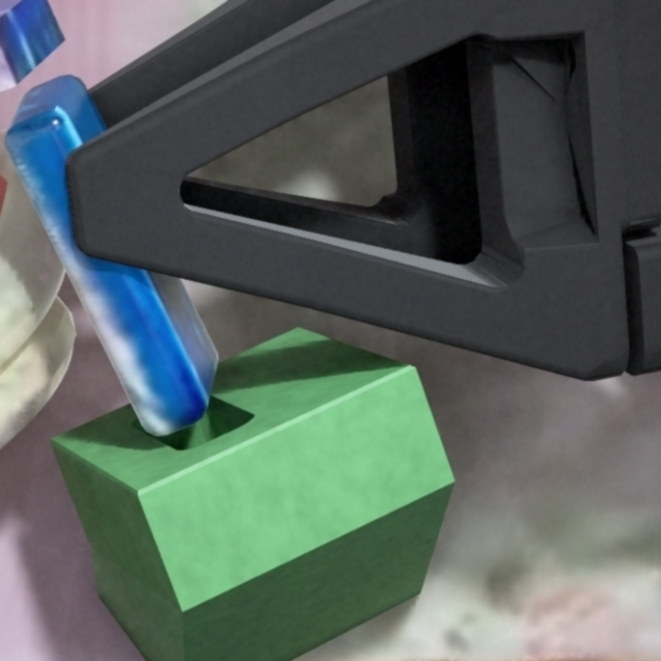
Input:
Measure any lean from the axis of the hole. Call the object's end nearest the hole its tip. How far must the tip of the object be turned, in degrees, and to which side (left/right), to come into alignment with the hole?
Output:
1.5 degrees, left
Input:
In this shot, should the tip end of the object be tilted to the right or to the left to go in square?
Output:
It should be tilted to the left.
